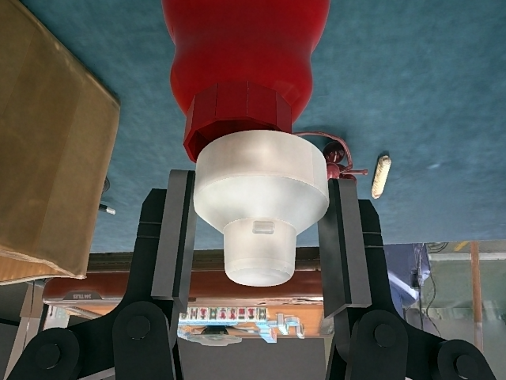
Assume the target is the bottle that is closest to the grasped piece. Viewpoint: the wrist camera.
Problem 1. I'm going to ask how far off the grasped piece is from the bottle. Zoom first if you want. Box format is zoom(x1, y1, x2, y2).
zoom(90, 10, 400, 320)
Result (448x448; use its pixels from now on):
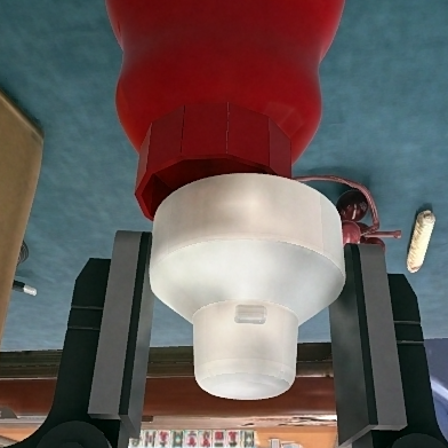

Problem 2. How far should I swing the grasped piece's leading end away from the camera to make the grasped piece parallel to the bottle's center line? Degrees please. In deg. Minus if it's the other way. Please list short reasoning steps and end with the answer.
Leading end at (247, 228)
30 mm back along its center line: (245, 358)
If it were straight, that would be at (245, 359)
The difference has a component of 0.9 px toward the camera
At about 1.51 px/mm, that's 0.9 / 1.51 = 0.6 mm
Its tail end leans asin(0.6 / 30) = 1° that way, so its leading end points away from the camera
Final answer: -1

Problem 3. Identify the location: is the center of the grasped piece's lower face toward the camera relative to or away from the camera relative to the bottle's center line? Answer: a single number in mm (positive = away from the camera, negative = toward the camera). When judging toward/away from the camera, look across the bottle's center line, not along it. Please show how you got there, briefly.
Leading end at (247, 228), bottle at (214, 203)
Gap along the axis ≈ 5.2 mm
Pushed straight on, it lands at (247, 209)
Its miss has a component of 5.0 px away from the camera
Scale that way ≈ 2.42 px/mm
Offset = 5.0 / 2.42 = 2.1 mm
Final answer: 2.1

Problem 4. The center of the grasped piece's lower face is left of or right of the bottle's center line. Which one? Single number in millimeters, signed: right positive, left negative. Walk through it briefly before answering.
Leading end at (247, 228), bottle at (214, 203)
Gap along the axis ≈ 5.2 mm
Pushed straight on, it lands at (247, 209)
Its miss has a component of 32.9 px right
Scale that way ≈ 4.41 px/mm
Offset = 32.9 / 4.41 = 7.5 mm
Final answer: 7.5
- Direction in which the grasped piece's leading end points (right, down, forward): [0.02, -0.88, 0.47]
